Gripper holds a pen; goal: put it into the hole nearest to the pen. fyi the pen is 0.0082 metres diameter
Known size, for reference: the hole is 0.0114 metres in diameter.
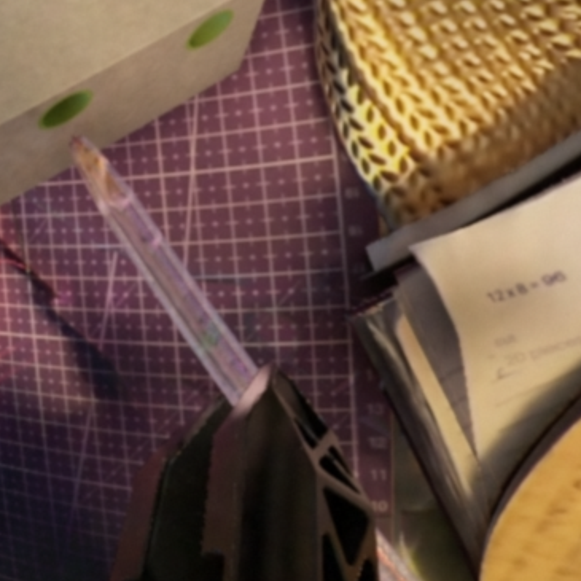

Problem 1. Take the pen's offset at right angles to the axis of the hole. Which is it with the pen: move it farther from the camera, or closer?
Move it closer to the camera, 9.8 mm.
